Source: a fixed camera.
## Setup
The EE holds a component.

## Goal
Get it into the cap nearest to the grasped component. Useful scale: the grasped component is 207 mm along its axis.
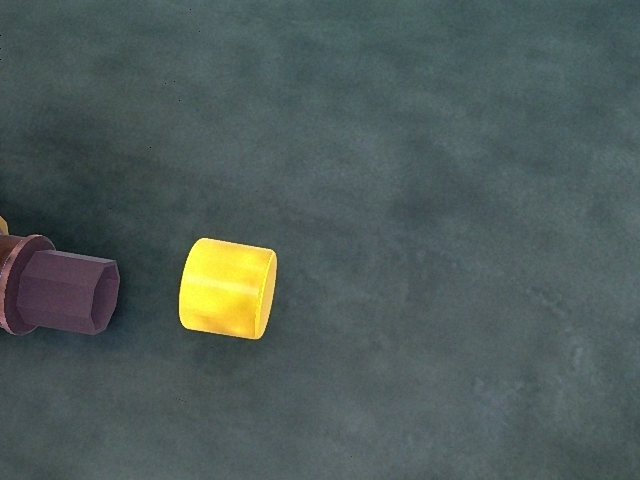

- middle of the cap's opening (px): (192, 282)
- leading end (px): (105, 297)
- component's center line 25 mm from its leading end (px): (28, 284)
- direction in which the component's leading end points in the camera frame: [0.99, 0.16, -0.02]
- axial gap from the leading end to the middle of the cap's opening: 24.8 mm
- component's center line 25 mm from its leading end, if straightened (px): (29, 284)
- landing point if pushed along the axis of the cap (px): (182, 310)
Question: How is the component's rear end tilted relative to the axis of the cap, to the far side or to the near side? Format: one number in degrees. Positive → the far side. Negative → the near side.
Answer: -1.5
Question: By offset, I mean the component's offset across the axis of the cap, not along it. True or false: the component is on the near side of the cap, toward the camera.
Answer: True
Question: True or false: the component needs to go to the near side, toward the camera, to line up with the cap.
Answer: False
